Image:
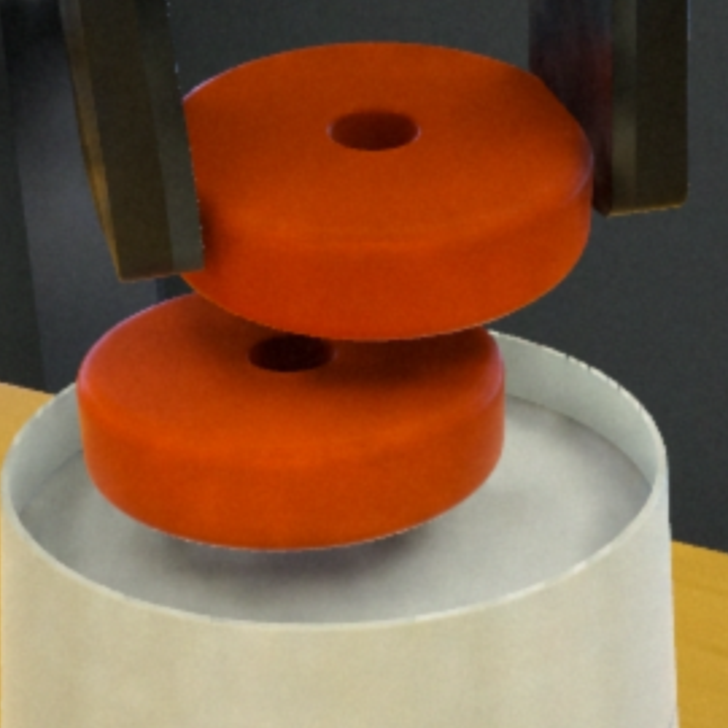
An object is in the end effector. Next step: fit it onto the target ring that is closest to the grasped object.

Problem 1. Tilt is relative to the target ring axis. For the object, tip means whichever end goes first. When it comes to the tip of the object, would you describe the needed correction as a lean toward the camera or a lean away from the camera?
Toward
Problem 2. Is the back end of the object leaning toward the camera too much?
Yes
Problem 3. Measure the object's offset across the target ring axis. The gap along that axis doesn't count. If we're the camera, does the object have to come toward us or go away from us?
toward us
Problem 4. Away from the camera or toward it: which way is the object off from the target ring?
away
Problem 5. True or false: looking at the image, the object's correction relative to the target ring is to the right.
False
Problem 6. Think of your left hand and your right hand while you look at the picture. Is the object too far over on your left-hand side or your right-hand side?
It's too far over on the right-hand side.
